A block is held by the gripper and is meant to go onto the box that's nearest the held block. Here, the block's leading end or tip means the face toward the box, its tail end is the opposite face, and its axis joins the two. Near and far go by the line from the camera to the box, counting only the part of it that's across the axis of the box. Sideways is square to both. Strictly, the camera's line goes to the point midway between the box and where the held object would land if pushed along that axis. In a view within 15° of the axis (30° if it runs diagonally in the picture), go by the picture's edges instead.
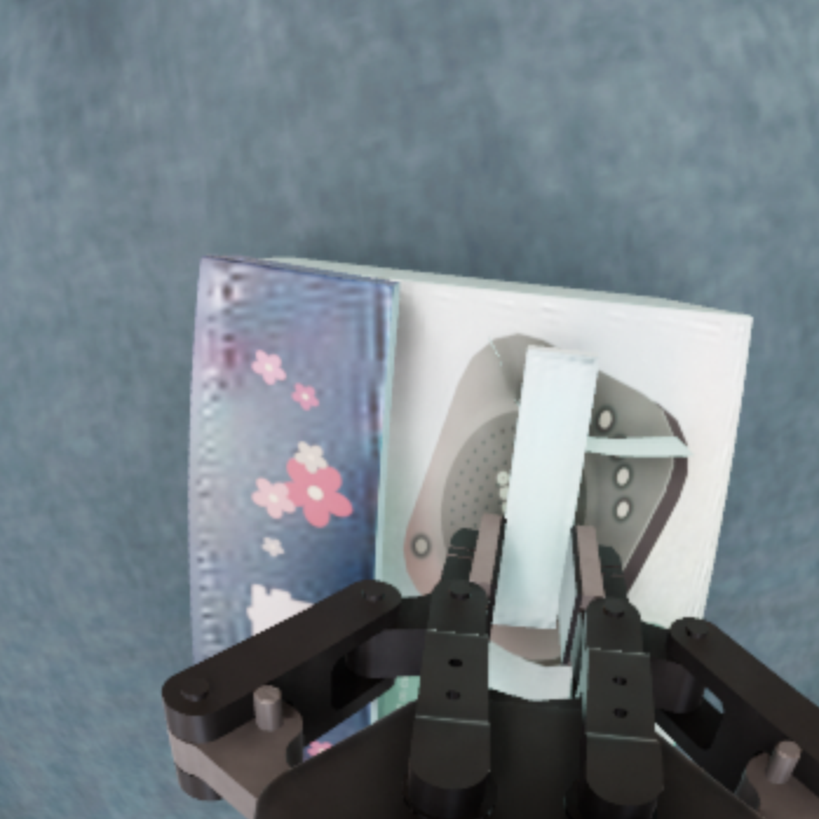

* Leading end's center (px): [542, 490]
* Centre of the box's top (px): [550, 555]
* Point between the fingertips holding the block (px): [532, 561]
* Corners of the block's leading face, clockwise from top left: [528, 343], [597, 352], [555, 619], [492, 611]
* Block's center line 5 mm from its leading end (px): [542, 496]
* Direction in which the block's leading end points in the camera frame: [0.00, -0.02, 1.00]
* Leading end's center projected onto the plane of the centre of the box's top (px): [534, 471]
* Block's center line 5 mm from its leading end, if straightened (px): [545, 496]
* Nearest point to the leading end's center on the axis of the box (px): [559, 579]
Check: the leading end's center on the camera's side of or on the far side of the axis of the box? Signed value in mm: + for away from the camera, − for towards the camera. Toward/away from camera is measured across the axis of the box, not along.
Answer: -28
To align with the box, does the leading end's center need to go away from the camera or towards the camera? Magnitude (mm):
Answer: Away, 28 mm
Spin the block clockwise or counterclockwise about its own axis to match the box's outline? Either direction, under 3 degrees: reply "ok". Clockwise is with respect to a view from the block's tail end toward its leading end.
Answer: ok
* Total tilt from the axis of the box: 7 degrees
